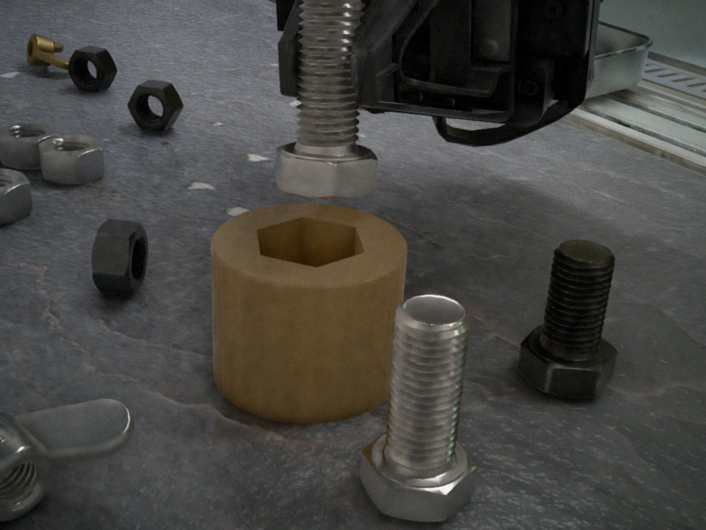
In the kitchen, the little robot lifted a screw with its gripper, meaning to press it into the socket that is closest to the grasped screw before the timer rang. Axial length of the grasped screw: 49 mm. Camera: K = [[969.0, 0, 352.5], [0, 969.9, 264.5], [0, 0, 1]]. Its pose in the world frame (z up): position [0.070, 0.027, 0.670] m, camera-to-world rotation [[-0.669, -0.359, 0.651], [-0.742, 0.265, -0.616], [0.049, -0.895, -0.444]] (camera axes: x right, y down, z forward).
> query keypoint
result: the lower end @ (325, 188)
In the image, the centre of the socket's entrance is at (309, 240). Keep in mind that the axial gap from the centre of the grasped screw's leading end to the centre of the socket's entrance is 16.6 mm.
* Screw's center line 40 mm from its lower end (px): (331, 26)
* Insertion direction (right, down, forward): [-0.05, 0.89, 0.44]
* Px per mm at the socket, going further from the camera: 1.6
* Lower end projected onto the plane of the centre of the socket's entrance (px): (322, 247)
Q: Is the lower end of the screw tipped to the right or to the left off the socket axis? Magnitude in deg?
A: 0°
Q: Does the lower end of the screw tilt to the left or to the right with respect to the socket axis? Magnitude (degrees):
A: 0°
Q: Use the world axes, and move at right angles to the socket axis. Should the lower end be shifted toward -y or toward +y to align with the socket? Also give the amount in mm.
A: 0 mm
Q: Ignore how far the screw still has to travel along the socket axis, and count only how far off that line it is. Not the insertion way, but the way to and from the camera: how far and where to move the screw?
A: 4 mm farther from the camera
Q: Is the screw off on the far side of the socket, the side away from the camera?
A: No
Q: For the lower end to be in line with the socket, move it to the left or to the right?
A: Left
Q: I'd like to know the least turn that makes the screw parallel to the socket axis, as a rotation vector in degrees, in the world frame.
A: [-5, -6, 0]
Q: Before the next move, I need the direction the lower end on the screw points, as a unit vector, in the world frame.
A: [-0.11, 0.09, -0.99]
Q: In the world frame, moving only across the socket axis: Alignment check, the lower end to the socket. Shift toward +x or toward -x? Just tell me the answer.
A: +x
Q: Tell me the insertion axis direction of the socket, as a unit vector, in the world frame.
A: [0.00, 0.00, -1.00]
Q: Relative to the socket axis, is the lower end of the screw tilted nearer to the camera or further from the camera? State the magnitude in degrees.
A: Nearer, 8°
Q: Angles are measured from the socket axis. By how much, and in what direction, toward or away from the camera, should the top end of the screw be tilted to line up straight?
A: 8° toward the camera
